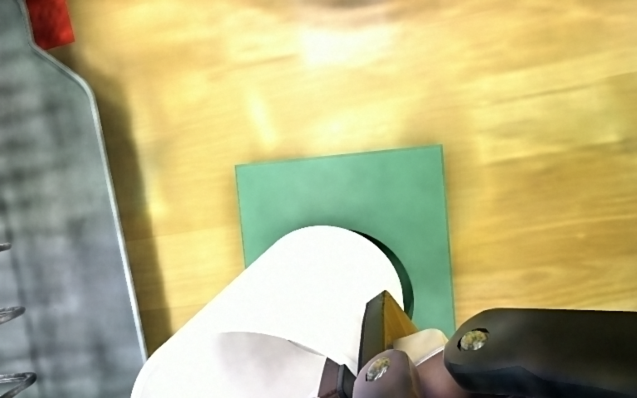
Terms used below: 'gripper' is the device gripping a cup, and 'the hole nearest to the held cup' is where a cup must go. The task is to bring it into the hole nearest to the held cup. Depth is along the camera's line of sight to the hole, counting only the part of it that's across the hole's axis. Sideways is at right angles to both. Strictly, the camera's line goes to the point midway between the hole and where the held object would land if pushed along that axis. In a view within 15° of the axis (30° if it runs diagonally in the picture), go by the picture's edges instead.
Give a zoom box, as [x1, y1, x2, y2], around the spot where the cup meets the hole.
[180, 68, 510, 398]
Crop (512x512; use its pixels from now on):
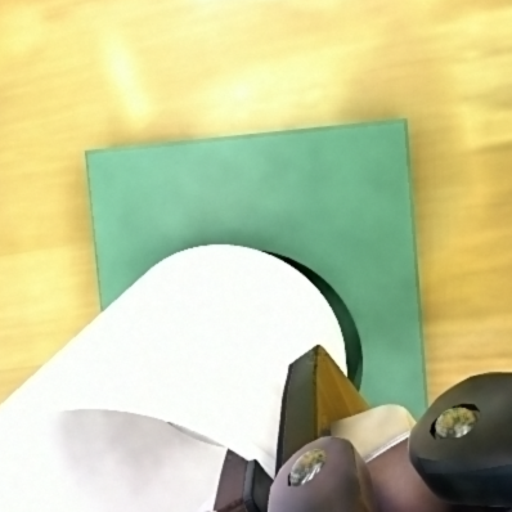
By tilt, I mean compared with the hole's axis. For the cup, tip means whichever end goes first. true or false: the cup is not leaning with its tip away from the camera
true
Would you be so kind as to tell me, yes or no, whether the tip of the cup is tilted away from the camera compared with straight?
No
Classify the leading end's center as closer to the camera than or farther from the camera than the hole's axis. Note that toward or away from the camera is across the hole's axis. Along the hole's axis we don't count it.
closer
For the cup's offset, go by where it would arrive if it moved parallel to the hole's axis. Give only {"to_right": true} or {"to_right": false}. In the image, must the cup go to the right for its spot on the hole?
{"to_right": true}
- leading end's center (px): (228, 351)
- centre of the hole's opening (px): (248, 359)
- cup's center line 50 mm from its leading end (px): (183, 466)
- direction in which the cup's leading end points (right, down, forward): [0.21, -0.25, 0.95]
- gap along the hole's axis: 15.7 mm
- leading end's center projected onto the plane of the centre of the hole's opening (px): (236, 335)
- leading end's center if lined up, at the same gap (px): (241, 376)
